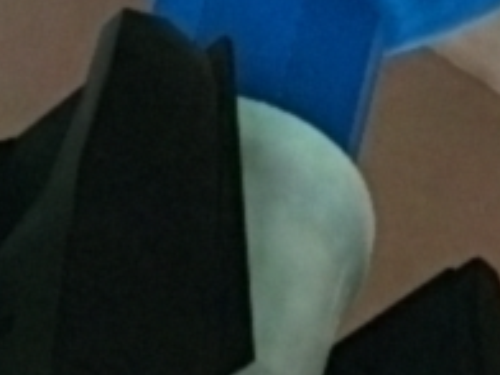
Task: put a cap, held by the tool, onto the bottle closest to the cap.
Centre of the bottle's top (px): [240, 143]
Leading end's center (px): [223, 202]
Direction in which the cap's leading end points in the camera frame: [0.15, -0.69, 0.71]
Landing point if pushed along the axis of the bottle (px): [239, 141]
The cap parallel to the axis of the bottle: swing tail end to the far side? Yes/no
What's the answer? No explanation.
Yes
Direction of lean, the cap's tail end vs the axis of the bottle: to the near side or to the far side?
Near side
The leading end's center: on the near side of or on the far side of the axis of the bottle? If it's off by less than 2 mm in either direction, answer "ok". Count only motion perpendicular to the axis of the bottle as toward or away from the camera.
ok
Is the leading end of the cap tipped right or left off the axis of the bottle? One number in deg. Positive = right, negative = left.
-1
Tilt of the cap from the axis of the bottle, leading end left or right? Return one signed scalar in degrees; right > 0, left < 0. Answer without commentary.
-1
